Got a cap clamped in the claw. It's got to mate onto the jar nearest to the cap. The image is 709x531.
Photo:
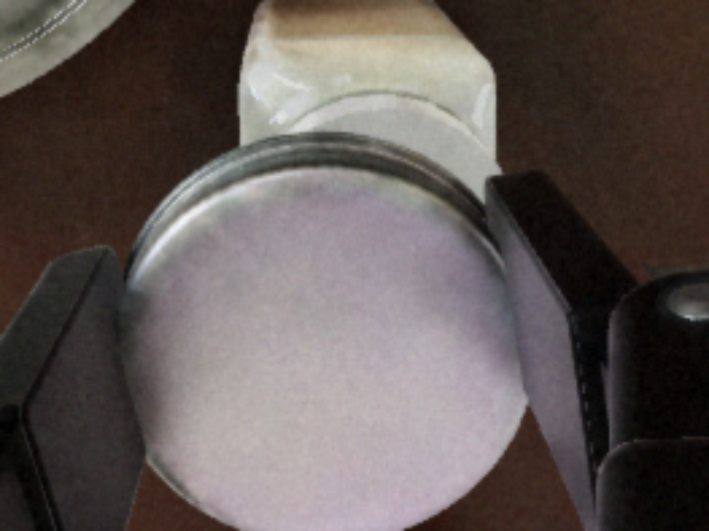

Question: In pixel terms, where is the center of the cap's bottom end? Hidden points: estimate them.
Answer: (320, 321)
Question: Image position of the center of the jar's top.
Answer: (382, 240)
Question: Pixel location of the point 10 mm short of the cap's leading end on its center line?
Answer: (321, 366)
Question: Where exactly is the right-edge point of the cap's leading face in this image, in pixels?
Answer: (522, 292)
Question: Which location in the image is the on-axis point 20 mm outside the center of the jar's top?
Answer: (396, 299)
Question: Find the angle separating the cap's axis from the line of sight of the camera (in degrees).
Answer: 27°
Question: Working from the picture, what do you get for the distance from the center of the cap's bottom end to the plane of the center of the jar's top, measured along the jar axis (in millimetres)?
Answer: 32.8 mm
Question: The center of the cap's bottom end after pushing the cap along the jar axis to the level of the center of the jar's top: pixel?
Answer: (313, 218)
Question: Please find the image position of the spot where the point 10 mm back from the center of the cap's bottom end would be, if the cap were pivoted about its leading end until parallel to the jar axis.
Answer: (323, 364)
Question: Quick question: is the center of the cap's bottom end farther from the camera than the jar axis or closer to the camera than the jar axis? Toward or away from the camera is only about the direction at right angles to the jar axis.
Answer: closer
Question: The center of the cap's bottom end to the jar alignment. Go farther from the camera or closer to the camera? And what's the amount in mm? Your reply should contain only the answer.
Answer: farther, 4.8 mm
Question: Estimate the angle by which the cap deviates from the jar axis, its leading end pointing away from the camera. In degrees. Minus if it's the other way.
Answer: -1
